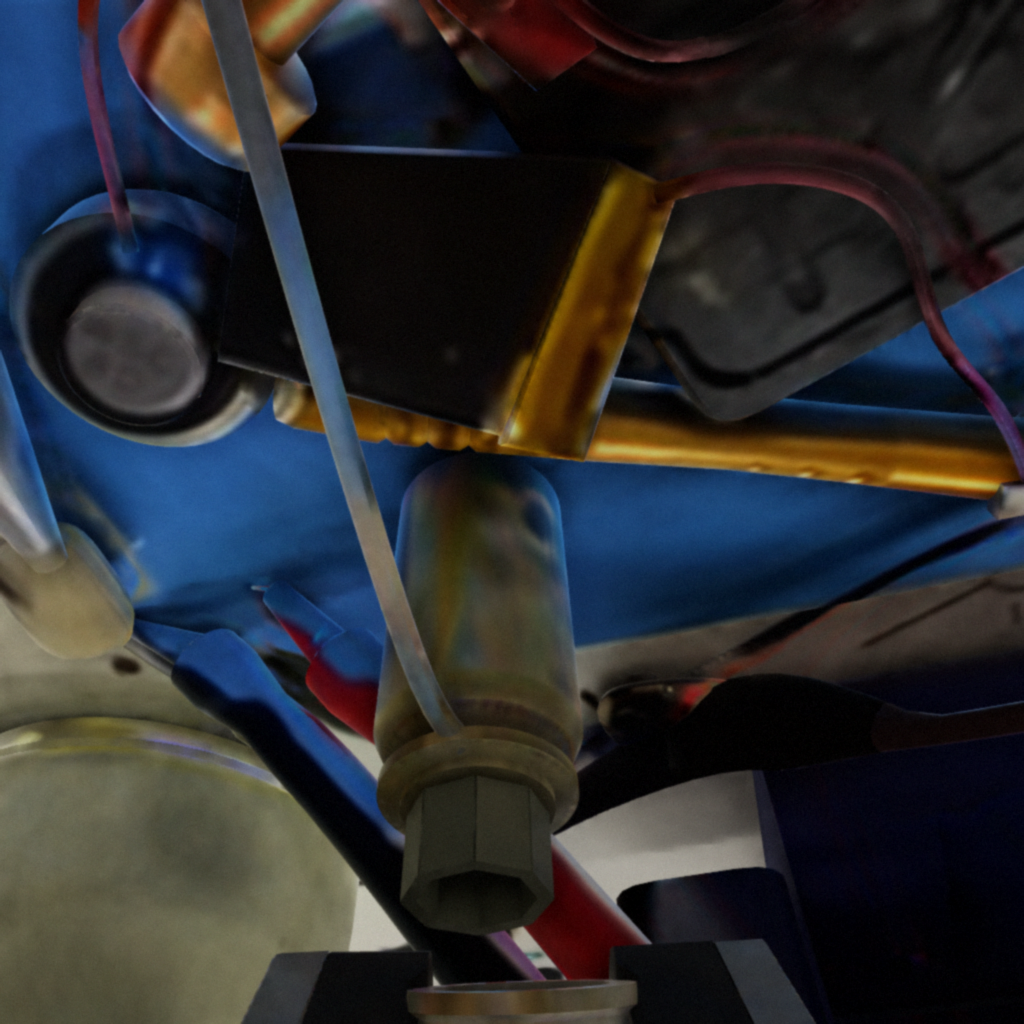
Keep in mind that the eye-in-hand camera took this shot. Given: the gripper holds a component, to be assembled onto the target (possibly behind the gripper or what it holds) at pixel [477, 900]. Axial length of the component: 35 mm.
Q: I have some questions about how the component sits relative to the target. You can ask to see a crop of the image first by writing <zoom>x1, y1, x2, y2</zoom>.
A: <zoom>290, 574, 740, 1024</zoom>
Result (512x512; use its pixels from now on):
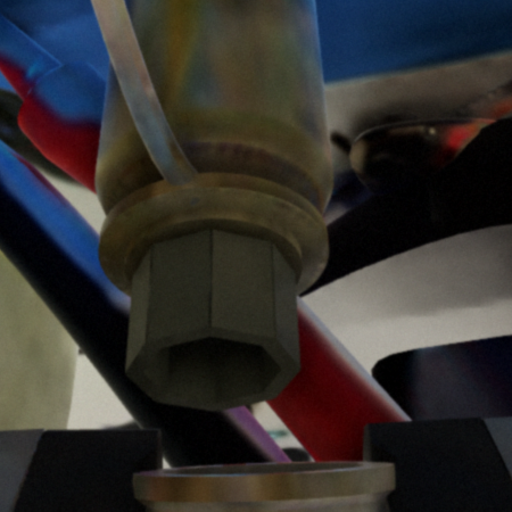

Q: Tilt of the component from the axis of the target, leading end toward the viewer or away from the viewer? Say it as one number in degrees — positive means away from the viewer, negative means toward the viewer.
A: -24

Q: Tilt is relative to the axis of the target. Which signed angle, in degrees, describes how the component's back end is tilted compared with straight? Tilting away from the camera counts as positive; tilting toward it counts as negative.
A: +24°

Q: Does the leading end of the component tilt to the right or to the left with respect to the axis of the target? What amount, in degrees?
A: 1° left

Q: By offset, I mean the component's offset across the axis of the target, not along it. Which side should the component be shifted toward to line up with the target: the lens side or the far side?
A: the lens side

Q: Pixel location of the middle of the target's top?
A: (213, 371)

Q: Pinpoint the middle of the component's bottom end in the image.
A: (263, 468)

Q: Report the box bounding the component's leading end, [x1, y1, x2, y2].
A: [133, 461, 393, 476]

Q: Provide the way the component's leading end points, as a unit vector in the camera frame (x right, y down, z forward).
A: [-0.03, -0.89, 0.45]

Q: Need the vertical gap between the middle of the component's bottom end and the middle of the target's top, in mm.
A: 6.2

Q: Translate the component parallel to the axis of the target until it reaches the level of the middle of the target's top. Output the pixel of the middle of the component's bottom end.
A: (261, 385)
